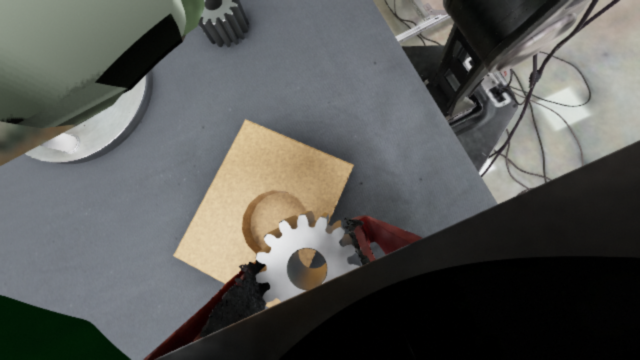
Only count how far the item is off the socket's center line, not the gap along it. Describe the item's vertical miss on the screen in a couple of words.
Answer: Too far down

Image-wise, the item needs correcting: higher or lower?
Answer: Higher

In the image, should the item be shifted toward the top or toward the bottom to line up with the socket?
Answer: Toward the top

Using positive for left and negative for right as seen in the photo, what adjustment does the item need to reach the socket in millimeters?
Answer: +29.1 mm

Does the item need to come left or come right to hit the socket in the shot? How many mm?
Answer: Left, 29.1 mm

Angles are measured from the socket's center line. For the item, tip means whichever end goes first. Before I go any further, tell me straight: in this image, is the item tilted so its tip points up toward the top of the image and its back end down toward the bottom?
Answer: Yes
